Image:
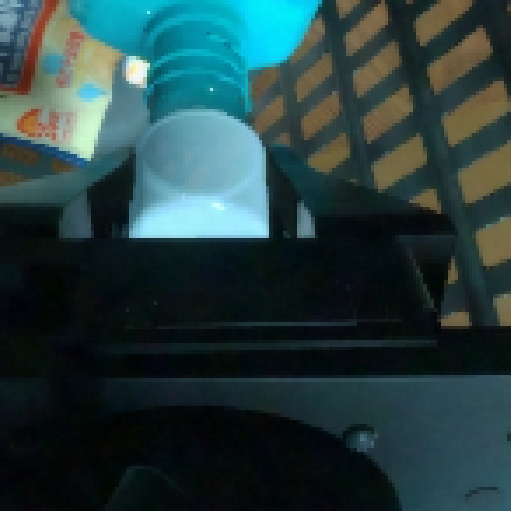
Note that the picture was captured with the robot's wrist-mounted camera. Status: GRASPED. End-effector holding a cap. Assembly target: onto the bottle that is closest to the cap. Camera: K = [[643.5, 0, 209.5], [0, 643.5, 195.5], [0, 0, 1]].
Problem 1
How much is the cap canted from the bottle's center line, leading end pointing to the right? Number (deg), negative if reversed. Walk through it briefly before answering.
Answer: Leading end at (199, 150)
20 mm back along its center line: (199, 208)
If it were straight, that would be at (200, 217)
The difference has a component of 1.5 px to the left
At about 4.03 px/mm, that's 1.5 / 4.03 = 0.4 mm
Its back end leans asin(0.4 / 20) = 1° that way, so its leading end points to the right
So: 1
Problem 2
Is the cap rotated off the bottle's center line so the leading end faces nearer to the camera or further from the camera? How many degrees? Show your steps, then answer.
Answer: Leading end at (199, 150)
20 mm back along its center line: (199, 208)
If it were straight, that would be at (200, 217)
The difference has a component of 7.7 px nearer to the camera
At about 1.9 px/mm, that's 7.7 / 1.9 = 4.1 mm
Its back end leans asin(4.1 / 20) = 12° that way, so its leading end points further from the camera
So: Further, 12 deg
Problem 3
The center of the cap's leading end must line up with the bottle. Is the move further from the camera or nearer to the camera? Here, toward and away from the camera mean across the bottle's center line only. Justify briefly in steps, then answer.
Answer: Leading end at (199, 150), bottle at (198, 122)
Gap along the axis ≈ 7.6 mm
Pushed straight on, it lands at (198, 127)
Its miss has a component of 5.5 px further from the camera
Scale that way ≈ 2.19 px/mm
Offset = 5.5 / 2.19 = 2.5 mm
So: Nearer
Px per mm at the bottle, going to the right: 3.7
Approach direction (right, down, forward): [-0.03, -0.87, 0.49]
